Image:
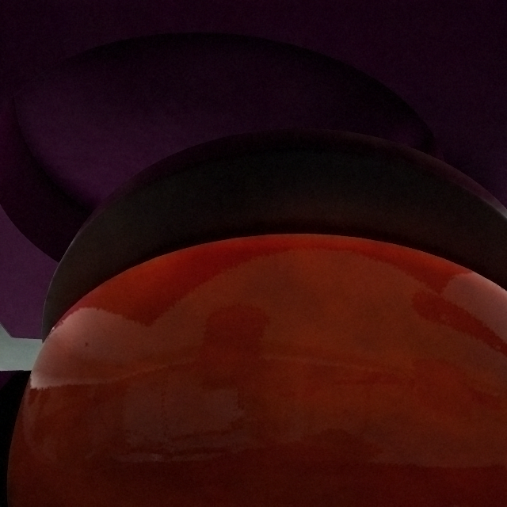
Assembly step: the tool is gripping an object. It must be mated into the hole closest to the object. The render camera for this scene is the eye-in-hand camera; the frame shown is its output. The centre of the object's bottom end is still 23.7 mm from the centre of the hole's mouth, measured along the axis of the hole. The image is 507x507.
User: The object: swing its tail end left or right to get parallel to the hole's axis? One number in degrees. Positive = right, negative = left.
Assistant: 2
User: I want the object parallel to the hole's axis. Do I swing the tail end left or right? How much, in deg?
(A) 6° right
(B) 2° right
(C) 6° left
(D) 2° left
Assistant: B
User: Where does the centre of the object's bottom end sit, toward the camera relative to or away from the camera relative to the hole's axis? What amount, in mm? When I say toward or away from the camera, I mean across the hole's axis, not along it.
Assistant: Away, 0.3 mm
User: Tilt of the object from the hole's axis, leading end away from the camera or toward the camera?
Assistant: Away
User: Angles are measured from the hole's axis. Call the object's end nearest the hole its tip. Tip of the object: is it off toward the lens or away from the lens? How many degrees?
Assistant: Away from the lens, 24°
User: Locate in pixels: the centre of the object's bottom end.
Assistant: (293, 352)
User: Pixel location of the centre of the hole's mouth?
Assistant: (220, 219)
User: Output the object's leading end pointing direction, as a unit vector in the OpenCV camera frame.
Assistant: [0.06, -0.58, 0.81]
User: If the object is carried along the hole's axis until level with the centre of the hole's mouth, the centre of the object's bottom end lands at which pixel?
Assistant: (292, 222)
